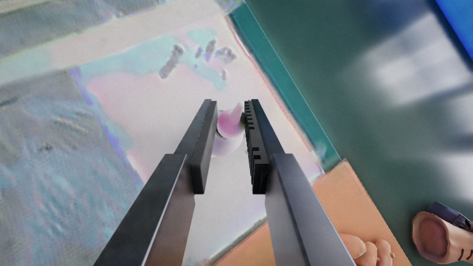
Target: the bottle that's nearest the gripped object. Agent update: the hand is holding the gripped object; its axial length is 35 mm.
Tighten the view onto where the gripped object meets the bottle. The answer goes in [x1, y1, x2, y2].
[170, 70, 270, 170]
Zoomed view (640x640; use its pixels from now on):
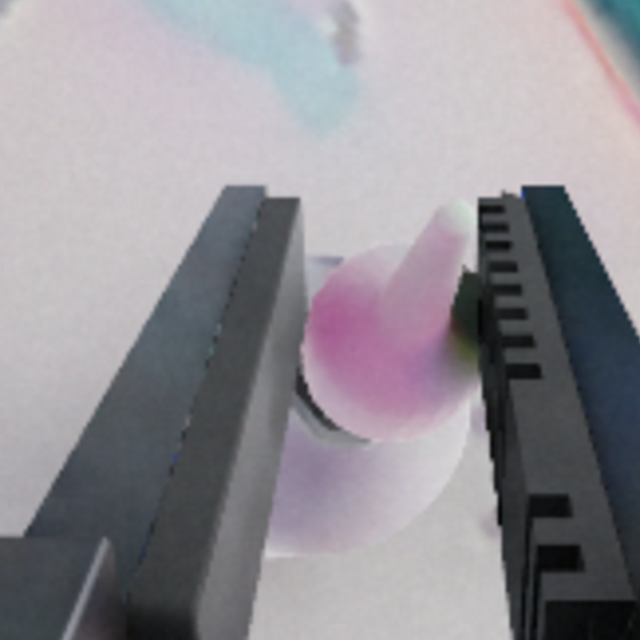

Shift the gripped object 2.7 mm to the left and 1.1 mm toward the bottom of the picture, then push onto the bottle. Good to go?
No. Tilt the gripped object's top 4° to the right and 3° toward the bottom of the picture, pivoting on its leading end. Then make that move, and guide it straight on.

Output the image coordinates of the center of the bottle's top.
(357, 371)

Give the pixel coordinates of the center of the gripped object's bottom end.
(388, 357)

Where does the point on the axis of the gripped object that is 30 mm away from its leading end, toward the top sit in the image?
(437, 242)

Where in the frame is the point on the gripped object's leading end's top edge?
(388, 273)

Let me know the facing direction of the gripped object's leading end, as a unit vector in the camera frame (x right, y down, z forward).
[-0.14, 0.22, 0.96]

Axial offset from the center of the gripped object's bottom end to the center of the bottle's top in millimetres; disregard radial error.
Unclear when looking along the axis: about 0 to 8 mm. A side view would help.

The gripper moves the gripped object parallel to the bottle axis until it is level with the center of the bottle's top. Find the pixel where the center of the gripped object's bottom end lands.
(385, 360)

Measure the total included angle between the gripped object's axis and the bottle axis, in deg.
5°
